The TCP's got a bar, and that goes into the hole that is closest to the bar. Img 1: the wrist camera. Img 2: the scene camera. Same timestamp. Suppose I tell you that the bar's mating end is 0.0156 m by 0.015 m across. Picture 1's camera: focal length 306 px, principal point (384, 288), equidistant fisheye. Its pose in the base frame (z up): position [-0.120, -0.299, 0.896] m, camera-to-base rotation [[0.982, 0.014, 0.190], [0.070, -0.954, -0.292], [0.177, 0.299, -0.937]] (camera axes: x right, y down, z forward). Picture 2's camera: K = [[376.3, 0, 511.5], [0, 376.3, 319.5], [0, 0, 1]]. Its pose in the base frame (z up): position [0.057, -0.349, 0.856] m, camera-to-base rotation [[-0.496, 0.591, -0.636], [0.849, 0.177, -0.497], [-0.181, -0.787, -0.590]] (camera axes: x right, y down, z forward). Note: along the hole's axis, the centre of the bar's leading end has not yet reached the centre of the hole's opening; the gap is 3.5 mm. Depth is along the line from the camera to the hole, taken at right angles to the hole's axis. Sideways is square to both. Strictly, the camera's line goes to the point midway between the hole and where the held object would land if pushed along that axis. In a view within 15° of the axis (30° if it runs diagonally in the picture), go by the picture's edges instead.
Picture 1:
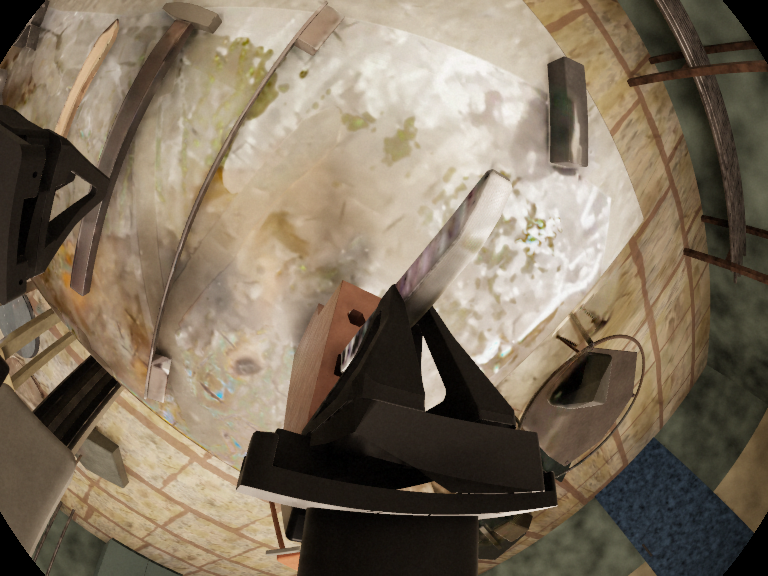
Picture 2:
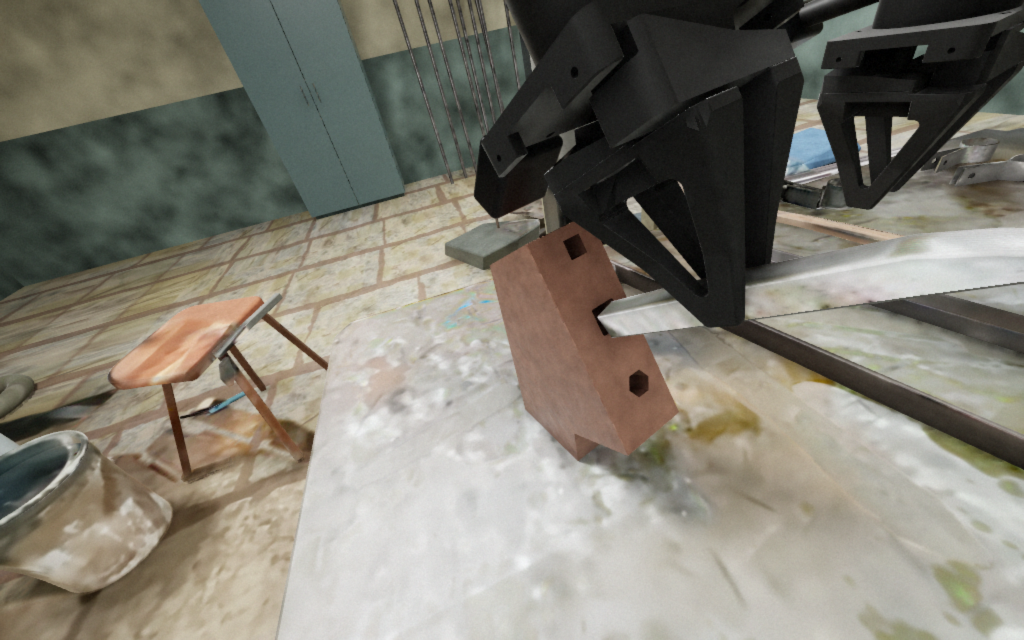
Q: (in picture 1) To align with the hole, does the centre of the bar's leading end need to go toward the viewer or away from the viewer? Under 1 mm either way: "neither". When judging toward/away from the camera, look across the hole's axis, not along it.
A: Toward

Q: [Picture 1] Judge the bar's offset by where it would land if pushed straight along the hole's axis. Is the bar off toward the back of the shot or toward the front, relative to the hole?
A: Toward the back

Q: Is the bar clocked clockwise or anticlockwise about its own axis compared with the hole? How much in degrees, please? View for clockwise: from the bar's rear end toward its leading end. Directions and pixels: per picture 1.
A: Anticlockwise, 11 deg

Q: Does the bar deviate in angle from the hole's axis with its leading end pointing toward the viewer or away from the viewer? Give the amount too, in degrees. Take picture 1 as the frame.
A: Away, 4 deg

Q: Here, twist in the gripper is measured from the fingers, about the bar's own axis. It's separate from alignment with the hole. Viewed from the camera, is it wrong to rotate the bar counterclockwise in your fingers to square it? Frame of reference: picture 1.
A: Yes
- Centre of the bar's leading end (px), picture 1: (350, 364)
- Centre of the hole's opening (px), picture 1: (346, 367)
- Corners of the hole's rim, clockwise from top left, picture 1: (338, 353), (359, 361), (355, 382), (333, 374)
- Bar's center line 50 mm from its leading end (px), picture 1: (383, 327)
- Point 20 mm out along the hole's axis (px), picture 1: (360, 355)
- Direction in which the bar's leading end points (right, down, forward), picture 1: [-0.43, 0.59, 0.69]
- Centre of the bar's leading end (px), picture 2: (611, 319)
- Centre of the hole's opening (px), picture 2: (608, 317)
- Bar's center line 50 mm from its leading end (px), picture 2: (687, 306)
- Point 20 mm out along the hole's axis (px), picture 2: (631, 314)
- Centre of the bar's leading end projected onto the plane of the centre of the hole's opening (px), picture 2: (607, 320)
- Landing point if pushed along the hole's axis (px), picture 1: (348, 366)
